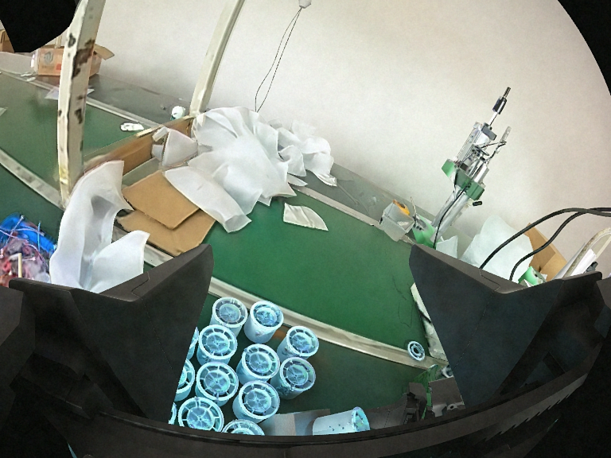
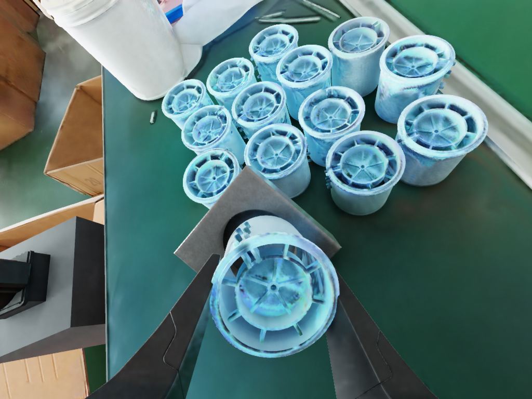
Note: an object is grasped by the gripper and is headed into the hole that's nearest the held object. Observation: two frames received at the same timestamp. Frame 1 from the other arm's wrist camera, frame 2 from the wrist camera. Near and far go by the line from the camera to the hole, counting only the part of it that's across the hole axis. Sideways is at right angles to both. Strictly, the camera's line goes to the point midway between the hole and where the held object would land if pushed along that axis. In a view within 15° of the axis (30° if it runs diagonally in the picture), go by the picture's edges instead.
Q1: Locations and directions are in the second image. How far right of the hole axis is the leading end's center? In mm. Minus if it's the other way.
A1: 7.0
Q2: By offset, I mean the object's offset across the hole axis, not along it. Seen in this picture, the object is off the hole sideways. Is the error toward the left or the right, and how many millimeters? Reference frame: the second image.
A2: Toward the right, 7.0 mm
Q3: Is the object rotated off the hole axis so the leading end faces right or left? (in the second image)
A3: left
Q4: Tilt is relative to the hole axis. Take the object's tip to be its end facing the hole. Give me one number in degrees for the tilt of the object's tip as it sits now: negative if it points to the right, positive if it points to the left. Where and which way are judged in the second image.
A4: +9°
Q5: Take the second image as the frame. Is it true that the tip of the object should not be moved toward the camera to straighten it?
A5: No
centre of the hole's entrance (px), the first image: x=316, y=438
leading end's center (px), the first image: x=322, y=435
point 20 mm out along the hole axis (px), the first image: x=330, y=438
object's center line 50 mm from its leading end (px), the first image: x=359, y=428
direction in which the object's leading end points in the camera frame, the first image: [-0.85, 0.45, 0.27]
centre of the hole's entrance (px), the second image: x=256, y=249
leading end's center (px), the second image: x=265, y=254
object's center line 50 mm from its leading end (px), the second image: x=274, y=292
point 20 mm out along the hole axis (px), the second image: x=251, y=260
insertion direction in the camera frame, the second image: [0.08, -0.12, 0.99]
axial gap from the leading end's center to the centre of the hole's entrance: 4.9 mm
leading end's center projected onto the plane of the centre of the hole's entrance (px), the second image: x=266, y=251
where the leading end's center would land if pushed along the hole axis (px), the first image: x=319, y=435
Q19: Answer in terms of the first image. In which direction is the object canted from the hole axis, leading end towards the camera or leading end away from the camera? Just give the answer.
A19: towards
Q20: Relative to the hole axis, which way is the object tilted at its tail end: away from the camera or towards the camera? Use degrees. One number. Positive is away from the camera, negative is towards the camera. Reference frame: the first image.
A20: 5
